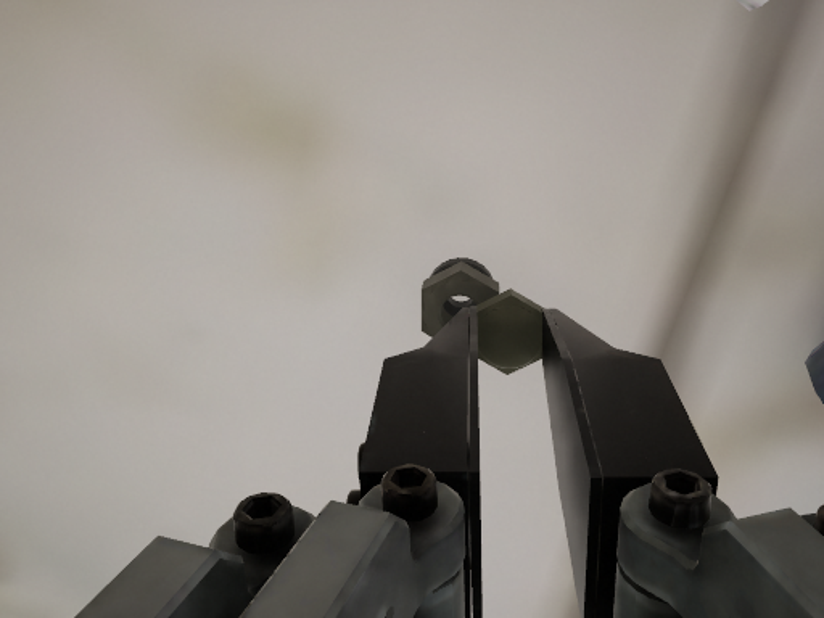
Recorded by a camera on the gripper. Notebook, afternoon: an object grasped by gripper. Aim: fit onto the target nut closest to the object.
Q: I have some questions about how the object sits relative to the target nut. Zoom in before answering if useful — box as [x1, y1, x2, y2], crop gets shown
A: [330, 120, 650, 440]
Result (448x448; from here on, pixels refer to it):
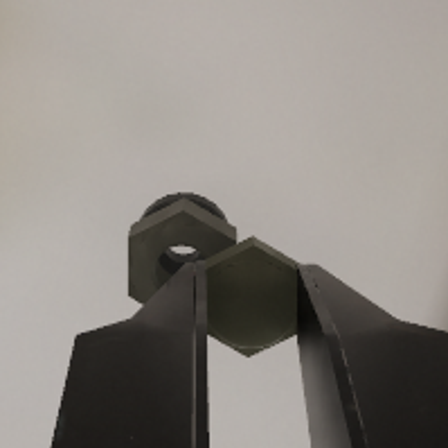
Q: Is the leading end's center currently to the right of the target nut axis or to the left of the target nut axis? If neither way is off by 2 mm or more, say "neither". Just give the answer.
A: Right
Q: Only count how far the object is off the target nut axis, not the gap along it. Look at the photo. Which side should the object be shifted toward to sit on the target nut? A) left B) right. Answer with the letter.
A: A
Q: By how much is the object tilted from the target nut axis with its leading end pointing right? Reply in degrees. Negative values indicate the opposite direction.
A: -1
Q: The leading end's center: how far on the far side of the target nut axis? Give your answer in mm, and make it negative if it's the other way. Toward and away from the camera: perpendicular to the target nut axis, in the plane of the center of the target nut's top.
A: 1.4
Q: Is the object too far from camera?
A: Yes
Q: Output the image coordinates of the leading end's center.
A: [249, 289]
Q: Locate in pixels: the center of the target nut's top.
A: [181, 271]
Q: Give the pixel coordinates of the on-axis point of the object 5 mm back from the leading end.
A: [251, 305]
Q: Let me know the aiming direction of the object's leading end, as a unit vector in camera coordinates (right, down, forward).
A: [0.07, -0.36, 0.93]
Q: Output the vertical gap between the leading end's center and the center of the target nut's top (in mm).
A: 2.4
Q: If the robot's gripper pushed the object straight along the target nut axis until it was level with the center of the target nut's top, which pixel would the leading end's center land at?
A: [249, 282]
